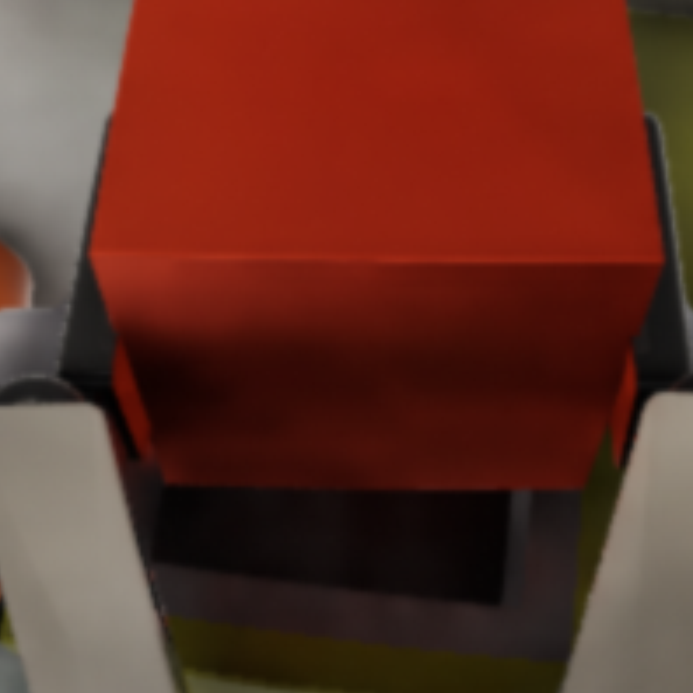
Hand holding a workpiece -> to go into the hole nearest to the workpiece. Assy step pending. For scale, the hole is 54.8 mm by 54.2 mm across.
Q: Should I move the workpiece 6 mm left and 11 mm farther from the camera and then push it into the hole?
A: Not yet. That move goes the wrong way. Swing the workpiece's tail end 6° closer to the camera, pivoting on its leading end. Roll it 6° clockwise, as seen from its tail end. Shift the workpiece 6 mm left and 11 mm closer to the camera. Then slide it straight in.
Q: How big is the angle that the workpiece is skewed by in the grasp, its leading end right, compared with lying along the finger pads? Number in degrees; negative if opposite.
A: -1
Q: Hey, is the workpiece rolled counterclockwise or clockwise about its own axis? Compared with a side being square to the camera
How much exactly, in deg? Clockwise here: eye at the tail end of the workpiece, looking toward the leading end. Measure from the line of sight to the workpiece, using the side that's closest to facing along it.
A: 0°
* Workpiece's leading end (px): (376, 311)
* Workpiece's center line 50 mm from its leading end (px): (379, 71)
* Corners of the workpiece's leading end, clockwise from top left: (199, 155), (558, 160), (585, 489), (164, 485)
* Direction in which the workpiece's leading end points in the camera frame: [-0.02, 0.62, 0.78]
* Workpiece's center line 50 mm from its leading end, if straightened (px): (381, 110)
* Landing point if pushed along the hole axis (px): (376, 321)
